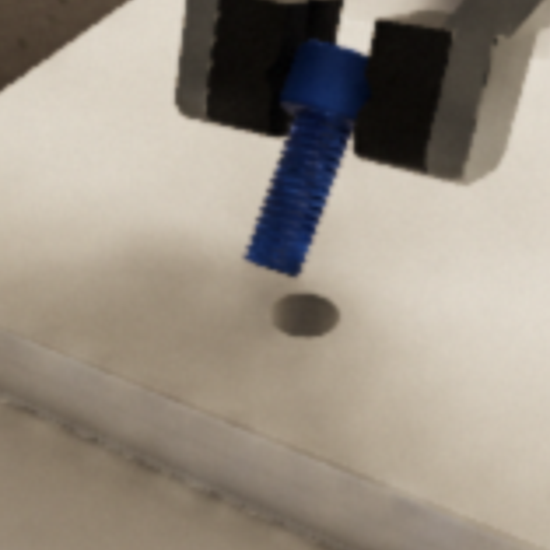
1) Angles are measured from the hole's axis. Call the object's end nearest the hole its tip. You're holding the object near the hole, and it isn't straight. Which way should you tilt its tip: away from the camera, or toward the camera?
away
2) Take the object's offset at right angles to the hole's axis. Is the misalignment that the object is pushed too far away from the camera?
Yes
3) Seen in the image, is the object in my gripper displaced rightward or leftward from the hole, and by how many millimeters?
Leftward, 4.6 mm
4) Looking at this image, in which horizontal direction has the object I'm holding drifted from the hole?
To the left.
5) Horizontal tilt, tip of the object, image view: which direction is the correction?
Right
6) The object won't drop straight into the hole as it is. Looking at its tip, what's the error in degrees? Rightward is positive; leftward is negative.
-17°
